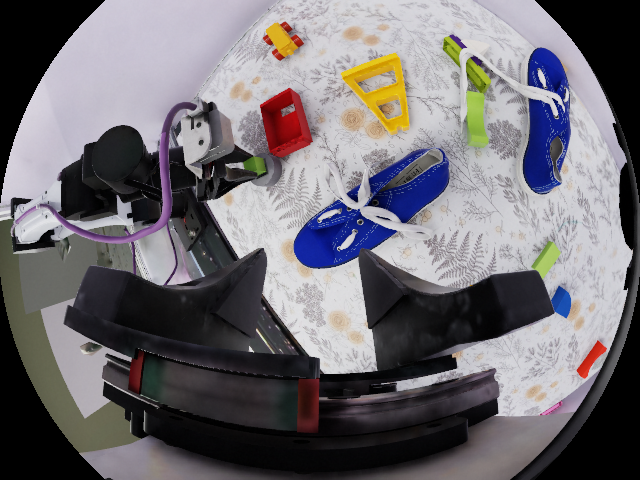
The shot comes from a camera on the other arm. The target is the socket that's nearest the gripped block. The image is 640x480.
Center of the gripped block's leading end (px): (259, 167)
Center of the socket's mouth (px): (260, 169)
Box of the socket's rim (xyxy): [253, 159, 268, 179]
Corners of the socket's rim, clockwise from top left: (253, 165), (264, 159), (268, 173), (256, 179)
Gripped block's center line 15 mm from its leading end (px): (253, 166)
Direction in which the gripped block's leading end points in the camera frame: [0.40, -0.17, 0.90]
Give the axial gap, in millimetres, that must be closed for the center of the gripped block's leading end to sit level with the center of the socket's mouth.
Can't tell exactly at this size: probably 0 to 11 mm. A closer look would settle it.
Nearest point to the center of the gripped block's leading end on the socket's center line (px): (260, 169)
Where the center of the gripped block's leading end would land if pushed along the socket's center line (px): (259, 167)
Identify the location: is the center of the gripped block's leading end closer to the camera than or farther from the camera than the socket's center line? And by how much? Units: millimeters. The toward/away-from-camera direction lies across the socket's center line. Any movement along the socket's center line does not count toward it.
Hard to tell from this view: somewhere between 1 mm closer and 9 mm farther. A closer look or another angle would help.
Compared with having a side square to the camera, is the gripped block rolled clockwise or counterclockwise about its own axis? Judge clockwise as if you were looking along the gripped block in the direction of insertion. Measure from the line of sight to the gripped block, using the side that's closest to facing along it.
Counterclockwise
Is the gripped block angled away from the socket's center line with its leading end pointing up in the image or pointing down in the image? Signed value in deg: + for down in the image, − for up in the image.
-0.9
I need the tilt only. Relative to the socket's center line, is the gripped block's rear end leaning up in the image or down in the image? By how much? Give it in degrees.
0.9 degrees down
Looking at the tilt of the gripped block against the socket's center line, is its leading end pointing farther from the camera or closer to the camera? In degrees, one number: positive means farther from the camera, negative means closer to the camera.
+1.1
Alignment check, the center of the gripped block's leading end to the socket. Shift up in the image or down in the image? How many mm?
3 mm down
